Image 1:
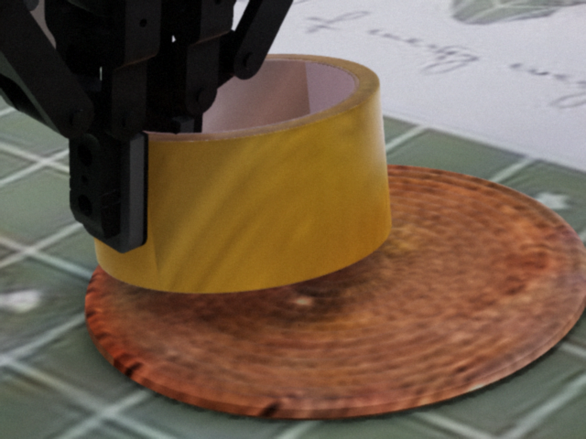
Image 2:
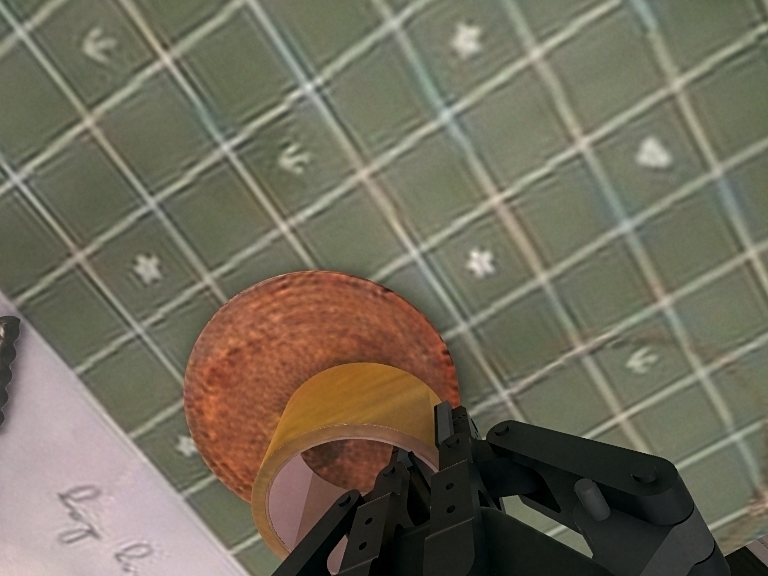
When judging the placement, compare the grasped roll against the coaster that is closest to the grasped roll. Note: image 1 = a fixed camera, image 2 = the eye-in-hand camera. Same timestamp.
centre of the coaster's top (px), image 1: [334, 268]
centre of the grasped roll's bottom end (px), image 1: [244, 236]
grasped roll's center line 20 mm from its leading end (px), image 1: [237, 175]
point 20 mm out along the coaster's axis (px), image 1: [330, 210]
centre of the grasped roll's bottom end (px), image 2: [365, 437]
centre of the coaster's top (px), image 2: [321, 409]
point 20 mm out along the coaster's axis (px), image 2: [314, 429]
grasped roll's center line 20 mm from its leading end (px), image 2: [363, 465]
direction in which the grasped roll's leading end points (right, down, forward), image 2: [0.02, -0.32, 0.95]
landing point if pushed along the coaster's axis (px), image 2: [366, 425]
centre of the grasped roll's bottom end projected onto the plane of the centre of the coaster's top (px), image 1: [247, 269]
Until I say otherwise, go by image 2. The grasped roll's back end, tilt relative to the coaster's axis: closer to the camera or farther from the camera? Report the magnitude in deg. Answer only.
7 degrees farther
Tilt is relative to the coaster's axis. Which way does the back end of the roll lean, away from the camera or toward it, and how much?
Away from the camera, 7 degrees.
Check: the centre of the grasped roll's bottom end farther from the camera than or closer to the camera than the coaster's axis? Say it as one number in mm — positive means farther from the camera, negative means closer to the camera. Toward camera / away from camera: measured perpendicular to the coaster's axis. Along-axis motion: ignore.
4.5
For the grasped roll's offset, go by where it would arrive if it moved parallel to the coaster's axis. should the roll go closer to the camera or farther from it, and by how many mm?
closer to the camera, 4.5 mm
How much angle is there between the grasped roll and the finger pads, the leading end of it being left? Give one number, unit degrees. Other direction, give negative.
0
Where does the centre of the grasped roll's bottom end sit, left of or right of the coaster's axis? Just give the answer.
right
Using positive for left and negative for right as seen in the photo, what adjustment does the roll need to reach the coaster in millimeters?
+26.9 mm
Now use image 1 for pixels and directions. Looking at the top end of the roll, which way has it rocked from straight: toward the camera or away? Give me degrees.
Away from the camera, 7°
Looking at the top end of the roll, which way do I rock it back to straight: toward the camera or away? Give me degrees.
Toward the camera, 7°
